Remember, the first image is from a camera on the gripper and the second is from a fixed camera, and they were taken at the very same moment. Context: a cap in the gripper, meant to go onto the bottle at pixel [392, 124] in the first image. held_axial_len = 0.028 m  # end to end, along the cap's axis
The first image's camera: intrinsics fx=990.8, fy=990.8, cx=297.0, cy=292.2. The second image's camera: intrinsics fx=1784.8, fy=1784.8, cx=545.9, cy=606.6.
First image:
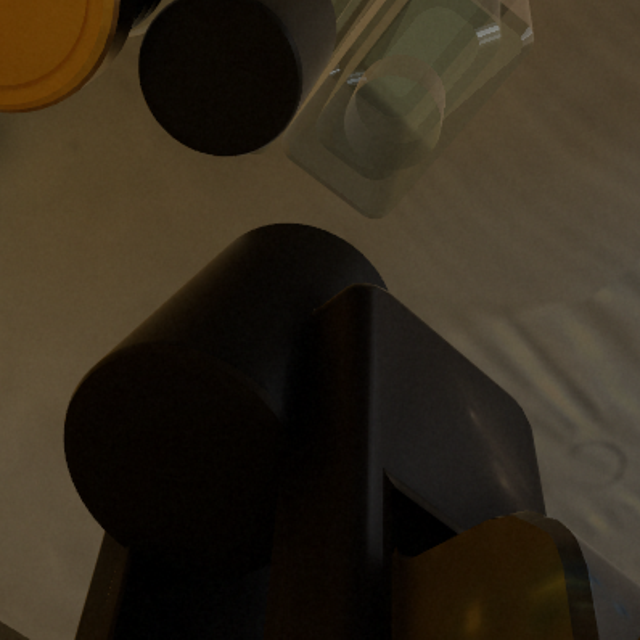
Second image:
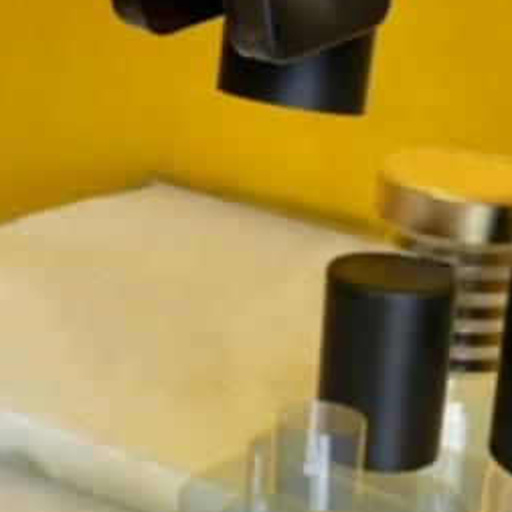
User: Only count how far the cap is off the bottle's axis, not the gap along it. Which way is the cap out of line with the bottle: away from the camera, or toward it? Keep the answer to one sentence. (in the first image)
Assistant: It is out of line away from the camera.

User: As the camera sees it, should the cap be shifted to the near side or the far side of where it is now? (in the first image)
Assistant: the near side

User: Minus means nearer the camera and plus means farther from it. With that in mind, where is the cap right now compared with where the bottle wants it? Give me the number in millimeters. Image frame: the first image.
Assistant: +7.9 mm

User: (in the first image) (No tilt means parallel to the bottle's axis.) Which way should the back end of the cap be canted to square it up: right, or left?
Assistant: It should be canted right.

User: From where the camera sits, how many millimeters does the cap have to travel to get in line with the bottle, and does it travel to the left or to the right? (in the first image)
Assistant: 2.6 mm, to the right
